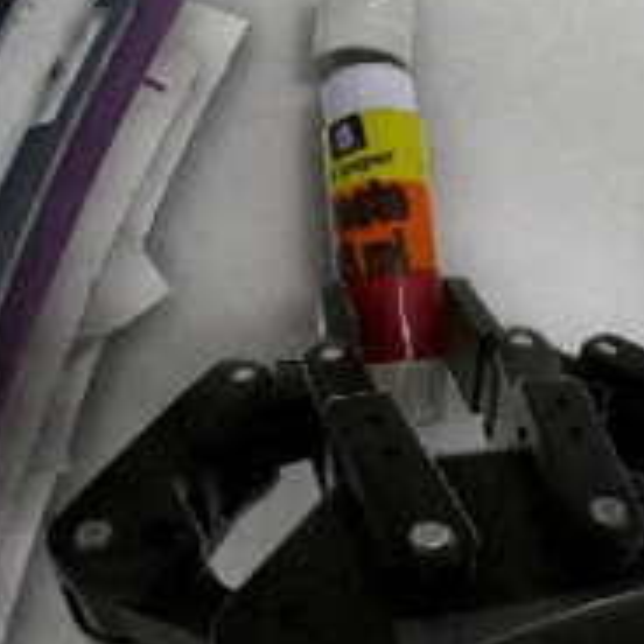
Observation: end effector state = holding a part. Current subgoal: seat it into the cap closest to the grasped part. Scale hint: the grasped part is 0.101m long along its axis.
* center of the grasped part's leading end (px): x=366, y=79
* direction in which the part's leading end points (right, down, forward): [-0.08, -0.99, 0.07]
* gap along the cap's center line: 4.1 mm
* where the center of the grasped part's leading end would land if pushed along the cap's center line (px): x=367, y=67
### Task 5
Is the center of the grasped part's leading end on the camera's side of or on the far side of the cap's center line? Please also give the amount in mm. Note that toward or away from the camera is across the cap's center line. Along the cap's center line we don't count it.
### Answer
Can't tell exactly from this view: somewhere between 3.0 mm to the camera's side and 9.0 mm to the far side. I'd look again from closer, or from another side.
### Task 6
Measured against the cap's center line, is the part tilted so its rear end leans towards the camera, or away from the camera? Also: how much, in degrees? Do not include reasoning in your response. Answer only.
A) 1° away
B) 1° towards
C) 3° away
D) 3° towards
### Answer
D
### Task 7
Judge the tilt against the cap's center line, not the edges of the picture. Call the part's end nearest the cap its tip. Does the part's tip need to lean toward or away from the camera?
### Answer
It needs to lean toward the camera.
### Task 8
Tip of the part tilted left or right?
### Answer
Left
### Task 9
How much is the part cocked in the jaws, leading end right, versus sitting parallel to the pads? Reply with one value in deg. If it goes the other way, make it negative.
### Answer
-1
